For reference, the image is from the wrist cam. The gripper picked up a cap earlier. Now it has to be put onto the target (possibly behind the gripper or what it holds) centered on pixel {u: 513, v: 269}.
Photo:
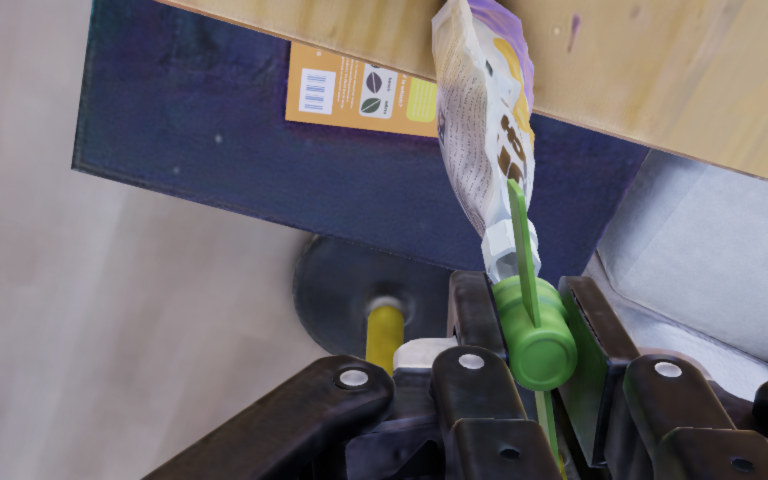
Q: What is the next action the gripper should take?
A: Tilt the cap's back end 8° left and 10° away from the camera, pivoting on its leading end. Shift the cap 1.2 mm right and 4.1 mm away from the camera. Then push it straight on.

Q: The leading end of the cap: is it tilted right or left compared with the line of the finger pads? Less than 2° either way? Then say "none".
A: left

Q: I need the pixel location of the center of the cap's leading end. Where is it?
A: [519, 314]

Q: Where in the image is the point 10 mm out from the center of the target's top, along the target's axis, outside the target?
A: [520, 295]

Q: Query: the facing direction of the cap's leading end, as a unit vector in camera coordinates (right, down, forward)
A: [-0.09, -0.35, 0.93]

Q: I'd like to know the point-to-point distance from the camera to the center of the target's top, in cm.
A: 19.1 cm

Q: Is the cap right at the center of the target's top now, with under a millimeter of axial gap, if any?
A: no

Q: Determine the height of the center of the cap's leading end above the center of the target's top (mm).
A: 21.6 mm

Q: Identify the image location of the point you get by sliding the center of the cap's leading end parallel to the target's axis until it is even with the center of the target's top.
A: [505, 256]

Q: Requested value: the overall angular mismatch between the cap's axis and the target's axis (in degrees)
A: 13°
